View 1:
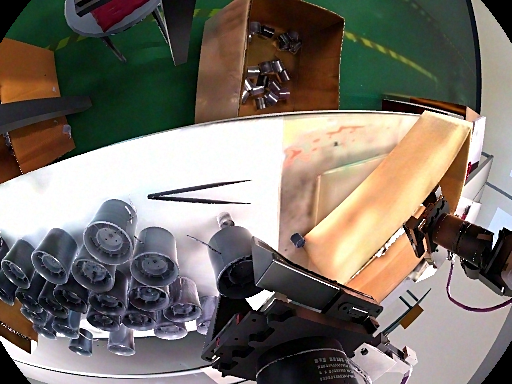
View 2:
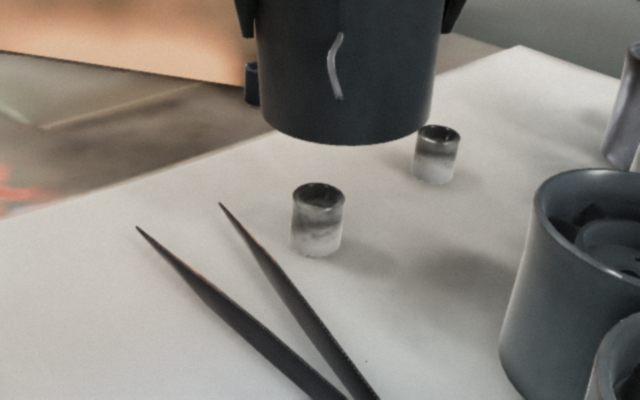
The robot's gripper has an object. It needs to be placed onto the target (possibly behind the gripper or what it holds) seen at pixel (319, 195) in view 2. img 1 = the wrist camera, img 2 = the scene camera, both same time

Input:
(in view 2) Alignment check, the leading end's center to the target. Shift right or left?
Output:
left
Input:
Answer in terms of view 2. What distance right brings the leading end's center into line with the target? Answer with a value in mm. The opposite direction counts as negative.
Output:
-5.4
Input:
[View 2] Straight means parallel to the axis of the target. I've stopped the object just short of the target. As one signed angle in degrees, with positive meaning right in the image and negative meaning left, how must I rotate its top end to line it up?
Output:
4°
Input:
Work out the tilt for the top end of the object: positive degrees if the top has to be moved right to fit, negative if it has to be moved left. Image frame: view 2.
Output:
+4°
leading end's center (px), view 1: x=231, y=246
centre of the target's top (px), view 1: x=227, y=226
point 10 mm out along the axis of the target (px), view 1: x=229, y=231
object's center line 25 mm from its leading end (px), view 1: x=238, y=261
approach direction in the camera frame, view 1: [-0.34, -0.43, 0.84]
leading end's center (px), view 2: x=345, y=107
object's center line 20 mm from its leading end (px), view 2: x=347, y=44
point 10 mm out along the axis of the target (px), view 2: x=321, y=169
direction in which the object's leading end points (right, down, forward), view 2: [-0.01, 0.85, 0.53]
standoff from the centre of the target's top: 32.2 mm
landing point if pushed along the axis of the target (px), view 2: x=335, y=196
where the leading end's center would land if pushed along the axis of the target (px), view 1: x=224, y=229
